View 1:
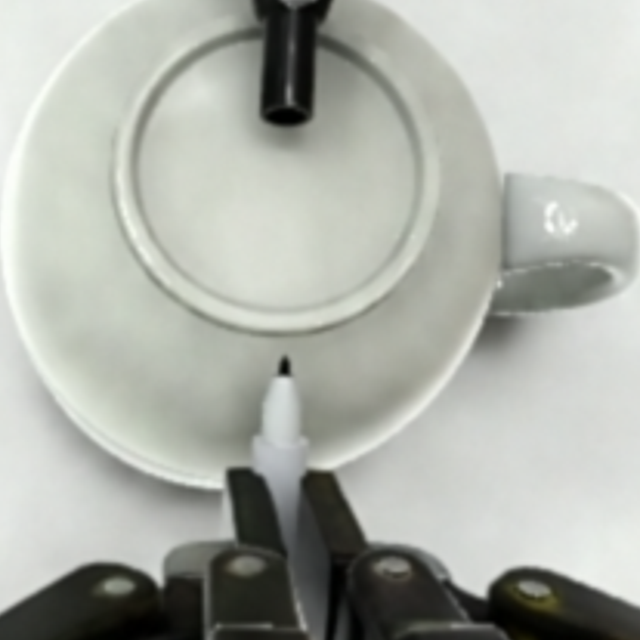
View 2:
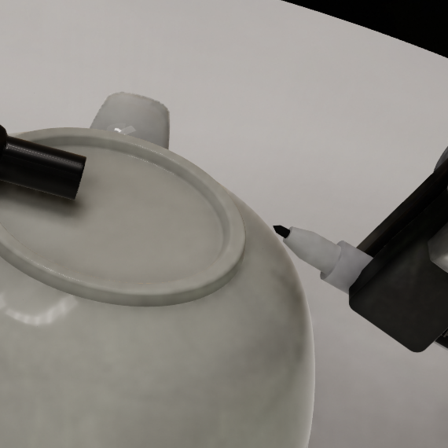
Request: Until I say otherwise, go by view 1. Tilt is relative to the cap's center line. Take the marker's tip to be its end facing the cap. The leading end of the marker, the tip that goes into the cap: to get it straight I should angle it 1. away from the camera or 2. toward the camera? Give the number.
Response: 1

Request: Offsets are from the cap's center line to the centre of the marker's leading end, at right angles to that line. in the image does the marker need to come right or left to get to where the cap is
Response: left
